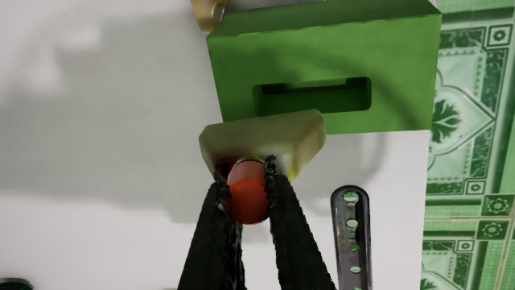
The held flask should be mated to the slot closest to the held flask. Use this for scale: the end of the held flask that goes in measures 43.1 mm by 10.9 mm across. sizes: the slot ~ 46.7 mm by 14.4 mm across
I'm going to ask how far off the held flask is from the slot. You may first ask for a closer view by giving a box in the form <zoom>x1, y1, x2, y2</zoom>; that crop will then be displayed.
<zoom>130, 0, 420, 290</zoom>
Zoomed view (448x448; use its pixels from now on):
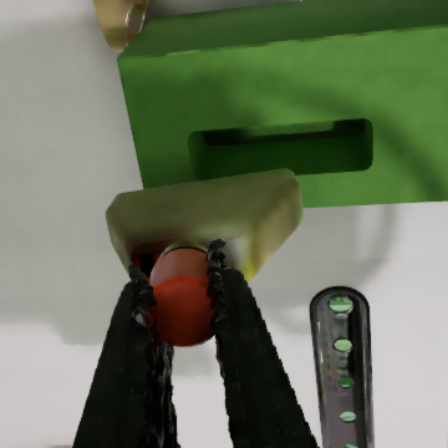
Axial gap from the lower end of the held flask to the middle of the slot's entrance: 20.0 mm
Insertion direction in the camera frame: [0.15, -0.52, 0.84]
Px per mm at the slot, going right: 3.9
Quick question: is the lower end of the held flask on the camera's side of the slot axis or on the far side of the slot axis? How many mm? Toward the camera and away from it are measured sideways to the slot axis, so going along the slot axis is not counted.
6.6 mm to the far side
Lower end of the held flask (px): [205, 200]
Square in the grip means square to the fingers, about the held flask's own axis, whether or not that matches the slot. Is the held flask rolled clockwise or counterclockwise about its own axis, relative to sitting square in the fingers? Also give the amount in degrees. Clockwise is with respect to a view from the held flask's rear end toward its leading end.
2 degrees counterclockwise
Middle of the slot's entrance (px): [278, 151]
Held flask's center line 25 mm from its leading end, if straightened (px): [189, 260]
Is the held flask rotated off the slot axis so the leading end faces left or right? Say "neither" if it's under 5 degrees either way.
neither
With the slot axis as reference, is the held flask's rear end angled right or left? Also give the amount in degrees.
1 degree right
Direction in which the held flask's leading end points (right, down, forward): [0.10, -0.32, 0.94]
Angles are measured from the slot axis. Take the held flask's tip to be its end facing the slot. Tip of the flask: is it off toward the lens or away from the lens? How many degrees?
Away from the lens, 13°
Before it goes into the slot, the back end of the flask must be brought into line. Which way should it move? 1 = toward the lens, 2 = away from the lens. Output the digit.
2
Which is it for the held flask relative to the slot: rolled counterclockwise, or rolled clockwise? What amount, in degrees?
4 degrees counterclockwise
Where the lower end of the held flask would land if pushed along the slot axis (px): [215, 163]
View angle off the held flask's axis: 17 degrees
